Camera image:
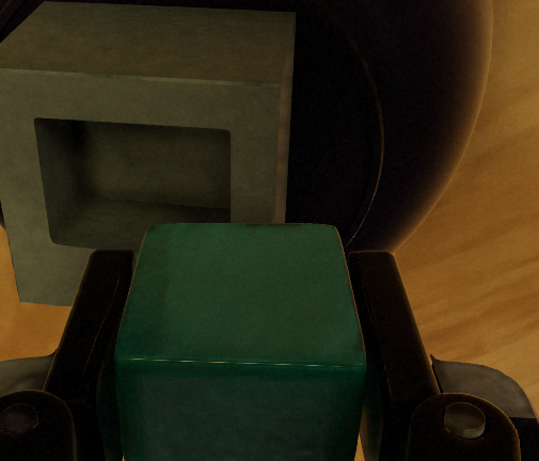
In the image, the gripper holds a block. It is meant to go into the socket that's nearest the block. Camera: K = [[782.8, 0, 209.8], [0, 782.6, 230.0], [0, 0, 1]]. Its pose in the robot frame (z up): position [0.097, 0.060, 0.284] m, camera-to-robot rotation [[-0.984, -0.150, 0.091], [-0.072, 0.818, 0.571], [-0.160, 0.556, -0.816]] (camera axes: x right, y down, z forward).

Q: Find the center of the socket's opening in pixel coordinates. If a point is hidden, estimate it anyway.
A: (135, 191)
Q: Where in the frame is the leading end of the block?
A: (242, 279)
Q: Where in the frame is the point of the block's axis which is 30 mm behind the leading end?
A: (238, 407)
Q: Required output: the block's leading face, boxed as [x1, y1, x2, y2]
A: [145, 218, 342, 335]
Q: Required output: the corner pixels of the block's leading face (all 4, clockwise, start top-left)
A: (145, 218), (342, 221), (332, 335), (153, 331)
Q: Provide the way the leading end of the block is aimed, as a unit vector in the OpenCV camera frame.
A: [0.05, -0.56, 0.83]
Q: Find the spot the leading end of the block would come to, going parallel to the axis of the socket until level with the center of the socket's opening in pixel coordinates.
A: (257, 209)
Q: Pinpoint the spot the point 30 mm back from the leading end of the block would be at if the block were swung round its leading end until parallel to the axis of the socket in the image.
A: (216, 406)
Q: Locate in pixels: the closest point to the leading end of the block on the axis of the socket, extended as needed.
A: (103, 259)
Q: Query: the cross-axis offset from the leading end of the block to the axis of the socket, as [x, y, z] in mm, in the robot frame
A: [25.0, 0.2, 0.0]
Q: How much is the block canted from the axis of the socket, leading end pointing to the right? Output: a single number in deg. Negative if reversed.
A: -5.7
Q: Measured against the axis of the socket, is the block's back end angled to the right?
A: Yes
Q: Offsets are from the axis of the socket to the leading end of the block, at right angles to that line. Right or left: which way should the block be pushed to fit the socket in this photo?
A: It should be pushed to the left.
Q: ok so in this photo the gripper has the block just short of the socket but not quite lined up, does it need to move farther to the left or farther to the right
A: farther to the left
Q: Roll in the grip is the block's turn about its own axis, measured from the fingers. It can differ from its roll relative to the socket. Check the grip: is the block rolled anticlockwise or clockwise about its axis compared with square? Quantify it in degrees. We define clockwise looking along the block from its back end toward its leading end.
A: Clockwise, 0.8°
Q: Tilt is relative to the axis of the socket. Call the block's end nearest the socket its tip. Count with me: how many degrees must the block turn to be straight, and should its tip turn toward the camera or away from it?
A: 2.1 degrees, toward the camera.
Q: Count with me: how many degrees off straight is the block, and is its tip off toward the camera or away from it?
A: 2.1 degrees, away from the camera.
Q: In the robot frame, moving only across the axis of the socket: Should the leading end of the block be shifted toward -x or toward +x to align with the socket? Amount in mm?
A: +x, 25.0 mm
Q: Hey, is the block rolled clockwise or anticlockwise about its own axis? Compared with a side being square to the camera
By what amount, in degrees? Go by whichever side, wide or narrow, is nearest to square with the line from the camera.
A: Anticlockwise, 1.1°
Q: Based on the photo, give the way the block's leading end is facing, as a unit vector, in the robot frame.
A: [0.11, 0.02, -0.99]
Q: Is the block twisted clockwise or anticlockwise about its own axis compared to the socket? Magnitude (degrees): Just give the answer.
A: Anticlockwise, 0.4°
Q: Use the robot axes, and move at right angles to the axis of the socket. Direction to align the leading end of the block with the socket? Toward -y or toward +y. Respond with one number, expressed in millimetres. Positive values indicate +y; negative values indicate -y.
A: 0.2
